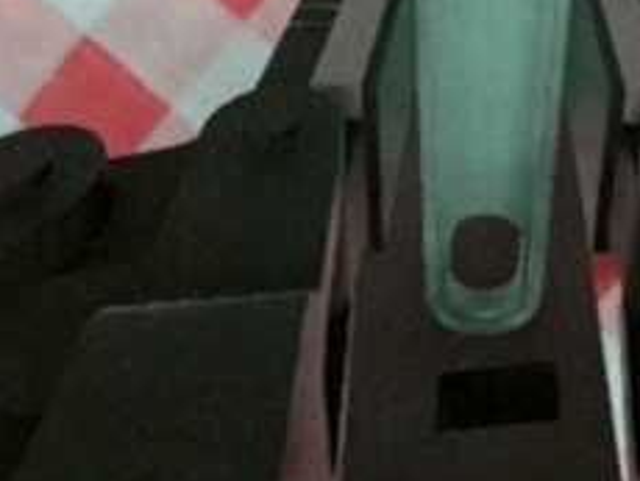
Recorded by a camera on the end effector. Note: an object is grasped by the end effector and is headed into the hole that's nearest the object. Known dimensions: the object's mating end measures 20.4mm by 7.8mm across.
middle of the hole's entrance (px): (497, 395)
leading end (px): (482, 316)
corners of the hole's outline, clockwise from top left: (438, 372), (556, 359), (560, 420), (433, 433)
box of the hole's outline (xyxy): [433, 359, 560, 433]
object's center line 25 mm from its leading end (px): (486, 211)
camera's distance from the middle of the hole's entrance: 16.9 cm
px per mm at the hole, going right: 5.3

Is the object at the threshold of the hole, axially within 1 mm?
no
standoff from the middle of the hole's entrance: 22.6 mm
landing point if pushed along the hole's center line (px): (500, 398)
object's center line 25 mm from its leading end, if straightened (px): (460, 212)
